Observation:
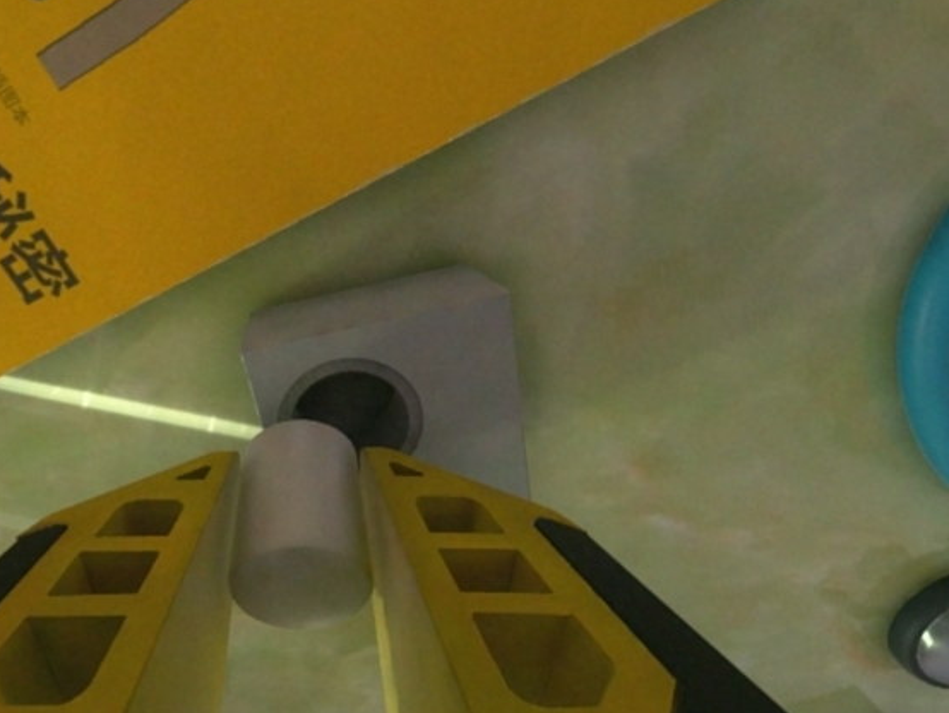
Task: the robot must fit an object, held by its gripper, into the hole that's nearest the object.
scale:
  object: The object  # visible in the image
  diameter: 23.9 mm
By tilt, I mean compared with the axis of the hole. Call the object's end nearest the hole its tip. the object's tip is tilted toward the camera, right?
yes
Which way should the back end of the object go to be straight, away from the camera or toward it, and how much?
Toward the camera, 11 degrees.
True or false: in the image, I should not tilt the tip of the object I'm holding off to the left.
False
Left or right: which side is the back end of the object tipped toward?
Left
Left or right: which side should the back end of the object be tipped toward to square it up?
Right
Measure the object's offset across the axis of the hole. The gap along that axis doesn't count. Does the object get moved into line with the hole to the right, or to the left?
right
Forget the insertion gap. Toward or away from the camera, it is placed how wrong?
Too far away from the camera
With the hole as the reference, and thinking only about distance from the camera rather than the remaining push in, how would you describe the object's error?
Further from the camera than the target
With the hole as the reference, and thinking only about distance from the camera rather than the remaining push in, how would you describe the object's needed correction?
Closer to the camera
